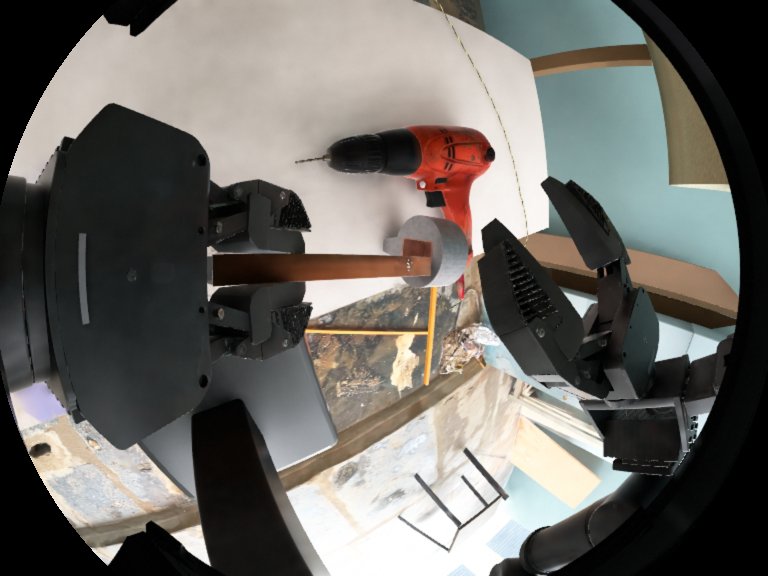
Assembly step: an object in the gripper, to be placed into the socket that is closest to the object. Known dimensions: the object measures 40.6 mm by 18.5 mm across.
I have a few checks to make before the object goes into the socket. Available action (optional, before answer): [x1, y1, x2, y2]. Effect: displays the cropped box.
[260, 160, 450, 350]
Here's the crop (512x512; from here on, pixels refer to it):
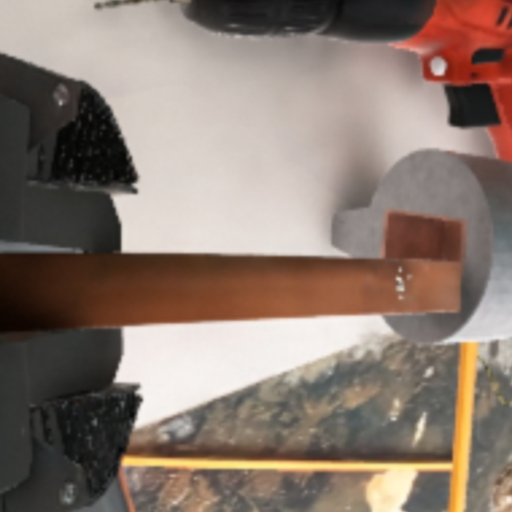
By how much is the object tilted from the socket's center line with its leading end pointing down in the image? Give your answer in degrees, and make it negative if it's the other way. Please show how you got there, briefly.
Leading end at (419, 284)
50 mm back along its center line: (322, 285)
If it were straight, that would be at (309, 285)
The difference has a component of 1.0 px up in the image
At about 2.93 px/mm, that's 1.0 / 2.93 = 0.3 mm
Its tail end leans asin(0.3 / 50) = 0° that way
Final answer: 0
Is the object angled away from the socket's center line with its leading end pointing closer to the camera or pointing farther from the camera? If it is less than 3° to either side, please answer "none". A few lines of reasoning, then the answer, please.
Leading end at (419, 284)
50 mm back along its center line: (322, 285)
If it were straight, that would be at (309, 285)
The difference has a component of 12.1 px closer to the camera
At about 1.59 px/mm, that's 12.1 / 1.59 = 7.6 mm
Its tail end leans asin(7.6 / 50) = 9° that way, so its leading end points farther from the camera
Final answer: farther
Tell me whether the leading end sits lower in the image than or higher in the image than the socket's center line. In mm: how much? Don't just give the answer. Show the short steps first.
Leading end at (419, 284), socket at (420, 246)
Gap along the axis ≈ 6.4 mm
Pushed straight in, it lands at (431, 284)
Its miss has a component of 38.5 px down in the image
Scale that way ≈ 2.53 px/mm
Offset = 38.5 / 2.53 = 15.2 mm
Final answer: lower, 15.2 mm
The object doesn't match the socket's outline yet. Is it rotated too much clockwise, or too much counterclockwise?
It's rotated too much counterclockwise.
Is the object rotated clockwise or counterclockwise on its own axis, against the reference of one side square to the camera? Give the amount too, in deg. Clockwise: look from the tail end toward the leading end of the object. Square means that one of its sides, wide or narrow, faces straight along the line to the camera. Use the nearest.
clockwise, 2°
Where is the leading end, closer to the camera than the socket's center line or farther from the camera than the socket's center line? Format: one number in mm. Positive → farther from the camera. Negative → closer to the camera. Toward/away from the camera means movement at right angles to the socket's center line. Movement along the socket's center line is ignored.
-6.7
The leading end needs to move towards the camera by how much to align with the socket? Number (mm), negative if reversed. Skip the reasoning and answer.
-6.7
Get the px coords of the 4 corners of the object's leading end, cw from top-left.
(381, 260), (461, 261), (459, 311), (380, 306)
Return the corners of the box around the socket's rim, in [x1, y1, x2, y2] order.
[383, 211, 463, 285]
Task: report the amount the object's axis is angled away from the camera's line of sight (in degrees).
40°
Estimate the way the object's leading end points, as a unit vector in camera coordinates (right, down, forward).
[0.73, -0.06, 0.68]
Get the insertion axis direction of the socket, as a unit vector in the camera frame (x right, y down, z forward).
[0.83, -0.05, 0.56]
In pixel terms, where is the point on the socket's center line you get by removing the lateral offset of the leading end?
(408, 245)
